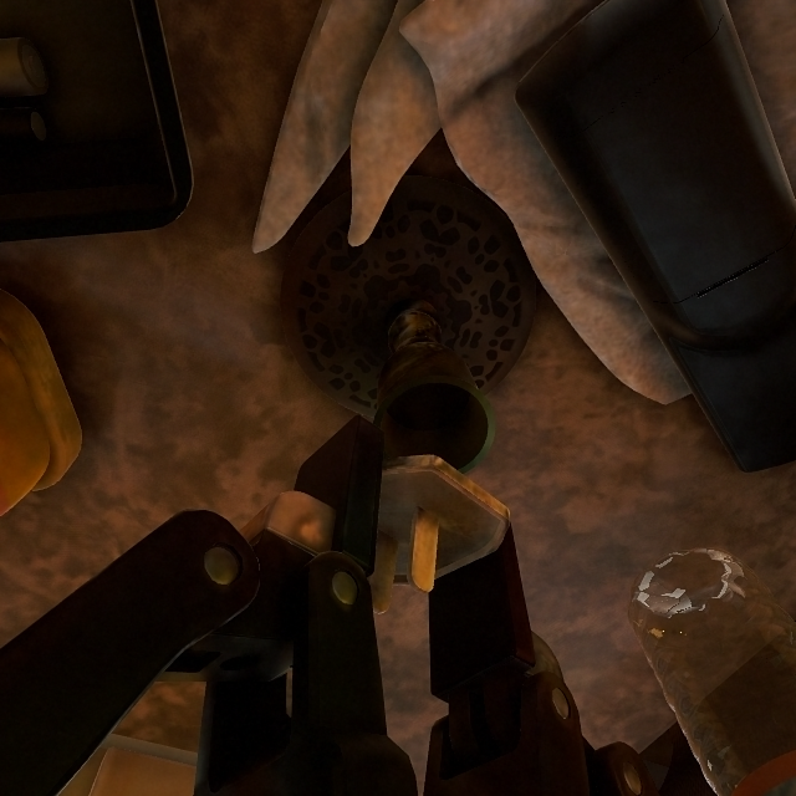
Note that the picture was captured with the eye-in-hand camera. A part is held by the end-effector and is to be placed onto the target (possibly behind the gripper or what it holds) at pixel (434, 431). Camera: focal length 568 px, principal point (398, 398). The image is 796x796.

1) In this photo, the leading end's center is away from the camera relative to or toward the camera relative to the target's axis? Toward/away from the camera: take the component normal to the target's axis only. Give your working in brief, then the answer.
Leading end at (406, 520), target at (434, 431)
Gap along the axis ≈ 18.8 mm
Pushed straight on, it lands at (401, 469)
Its miss has a component of 33.2 px away from the camera
Scale that way ≈ 3.46 px/mm
Offset = 33.2 / 3.46 = 9.6 mm
Answer: Away
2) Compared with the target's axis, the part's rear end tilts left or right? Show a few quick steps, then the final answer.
Leading end at (406, 520)
10 mm back along its center line: (401, 560)
If it were straight, that would be at (409, 552)
The difference has a component of 9.7 px left
At about 4.94 px/mm, that's 9.7 / 4.94 = 2.0 mm
Its rear end leans asin(2.0 / 10) = 12° that way, so its leading end points right
Answer: Left
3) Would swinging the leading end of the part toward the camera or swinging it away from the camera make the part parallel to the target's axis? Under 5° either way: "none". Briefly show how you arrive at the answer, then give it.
Leading end at (406, 520)
10 mm back along its center line: (401, 560)
If it were straight, that would be at (409, 552)
The difference has a component of 7.6 px away from the camera
At about 3.72 px/mm, that's 7.6 / 3.72 = 2.0 mm
Its rear end leans asin(2.0 / 10) = 12° that way, so its leading end points toward the camera
Answer: Away
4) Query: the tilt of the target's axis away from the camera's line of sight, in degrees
32°
